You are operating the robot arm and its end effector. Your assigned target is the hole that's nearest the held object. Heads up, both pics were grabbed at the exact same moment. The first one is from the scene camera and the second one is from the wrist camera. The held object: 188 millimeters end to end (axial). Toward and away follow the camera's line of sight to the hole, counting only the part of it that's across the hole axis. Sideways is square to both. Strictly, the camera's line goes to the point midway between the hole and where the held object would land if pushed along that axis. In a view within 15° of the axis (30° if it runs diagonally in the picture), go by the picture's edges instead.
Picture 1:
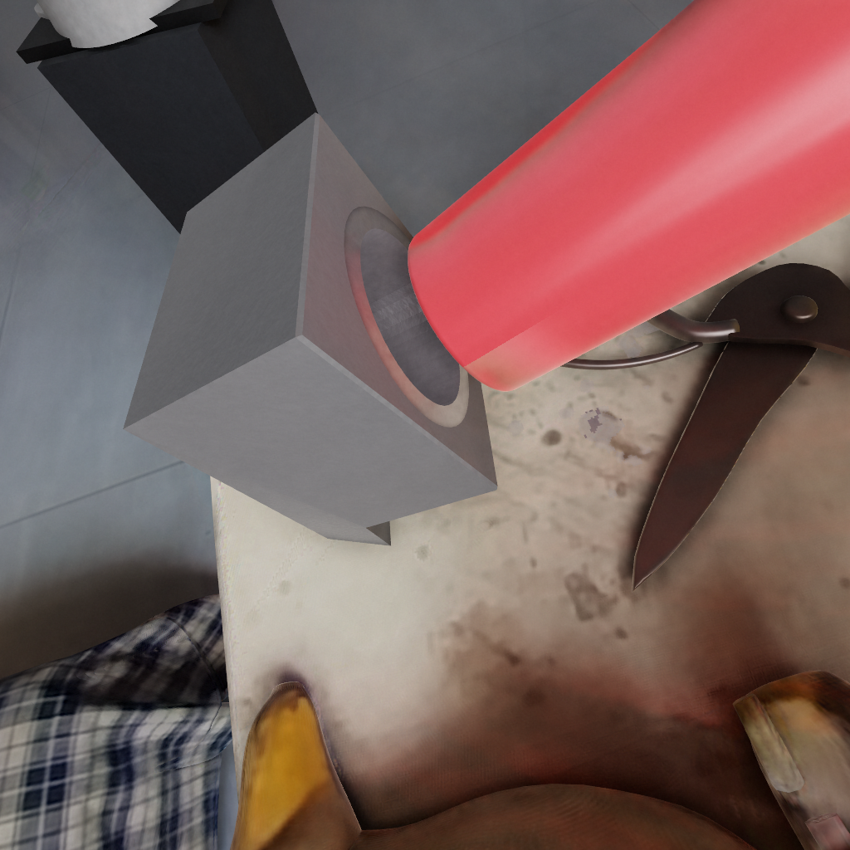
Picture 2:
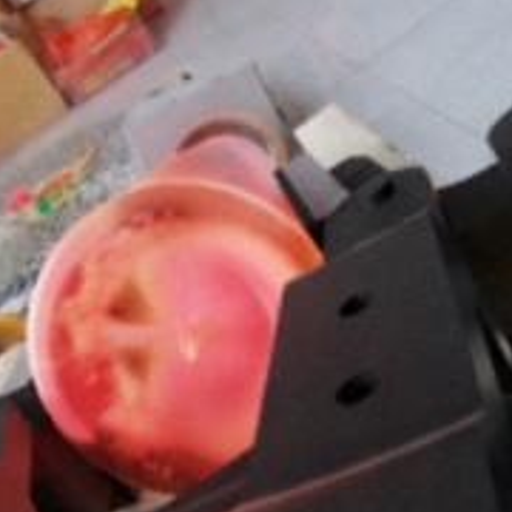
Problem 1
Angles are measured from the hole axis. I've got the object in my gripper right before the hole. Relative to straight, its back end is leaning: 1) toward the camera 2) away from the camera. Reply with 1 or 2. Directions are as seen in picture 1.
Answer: 1
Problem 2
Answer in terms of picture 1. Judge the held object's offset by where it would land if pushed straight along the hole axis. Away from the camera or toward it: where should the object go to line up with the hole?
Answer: Toward it
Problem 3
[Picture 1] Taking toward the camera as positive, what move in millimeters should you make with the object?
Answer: 2 mm
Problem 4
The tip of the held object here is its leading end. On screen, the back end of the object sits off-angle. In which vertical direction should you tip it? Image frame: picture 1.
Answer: Down
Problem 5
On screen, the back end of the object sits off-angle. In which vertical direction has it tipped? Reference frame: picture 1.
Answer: Up
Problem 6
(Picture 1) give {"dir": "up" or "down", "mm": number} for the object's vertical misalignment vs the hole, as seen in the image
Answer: {"dir": "down", "mm": 4}
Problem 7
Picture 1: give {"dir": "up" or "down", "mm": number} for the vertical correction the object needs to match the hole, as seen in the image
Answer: {"dir": "up", "mm": 4}
